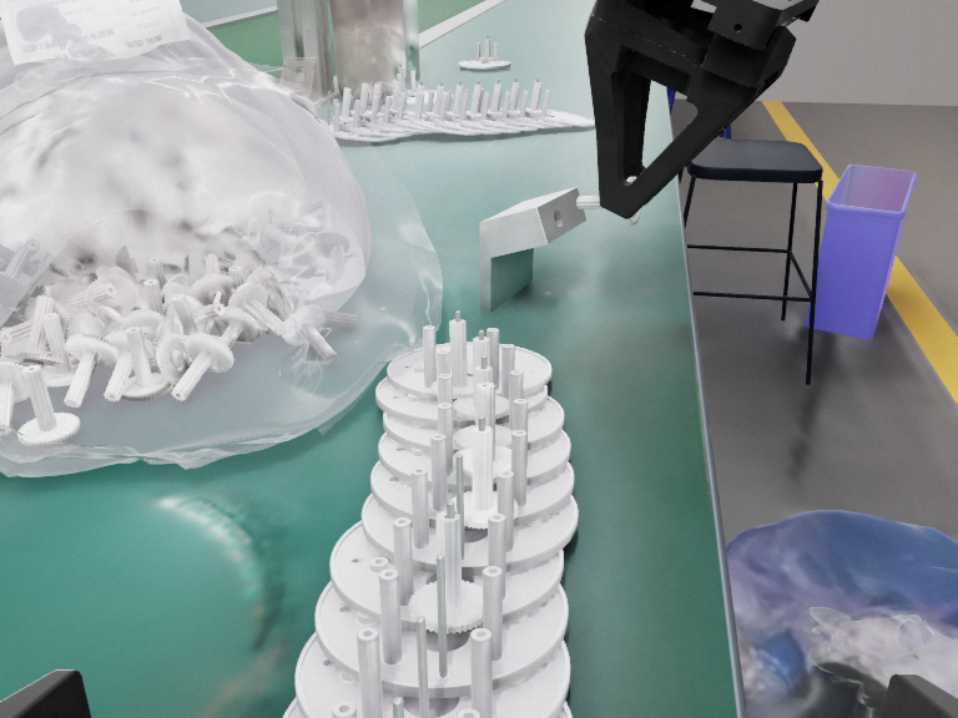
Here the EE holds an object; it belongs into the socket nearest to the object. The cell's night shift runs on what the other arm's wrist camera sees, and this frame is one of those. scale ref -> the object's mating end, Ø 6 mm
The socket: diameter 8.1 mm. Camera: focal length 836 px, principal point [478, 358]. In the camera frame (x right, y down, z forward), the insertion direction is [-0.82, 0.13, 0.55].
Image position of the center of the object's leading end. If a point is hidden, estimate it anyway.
[579, 202]
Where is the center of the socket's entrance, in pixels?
[558, 218]
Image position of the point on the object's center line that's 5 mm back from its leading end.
[589, 202]
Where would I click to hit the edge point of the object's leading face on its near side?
[576, 203]
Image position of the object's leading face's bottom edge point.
[579, 209]
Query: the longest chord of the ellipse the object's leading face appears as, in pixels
13 px
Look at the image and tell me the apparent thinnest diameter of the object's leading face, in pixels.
5 px
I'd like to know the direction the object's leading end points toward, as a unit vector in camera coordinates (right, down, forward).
[-0.87, -0.06, 0.49]
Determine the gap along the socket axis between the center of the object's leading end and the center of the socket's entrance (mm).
12 mm
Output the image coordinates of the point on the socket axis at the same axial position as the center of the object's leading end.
[581, 212]
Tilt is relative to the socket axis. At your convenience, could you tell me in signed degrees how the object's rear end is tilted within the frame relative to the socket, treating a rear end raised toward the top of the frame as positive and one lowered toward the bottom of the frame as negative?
-12°
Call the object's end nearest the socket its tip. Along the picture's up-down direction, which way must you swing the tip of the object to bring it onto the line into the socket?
Downward
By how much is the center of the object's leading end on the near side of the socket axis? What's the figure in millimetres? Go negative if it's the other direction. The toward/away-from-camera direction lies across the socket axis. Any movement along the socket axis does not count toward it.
0
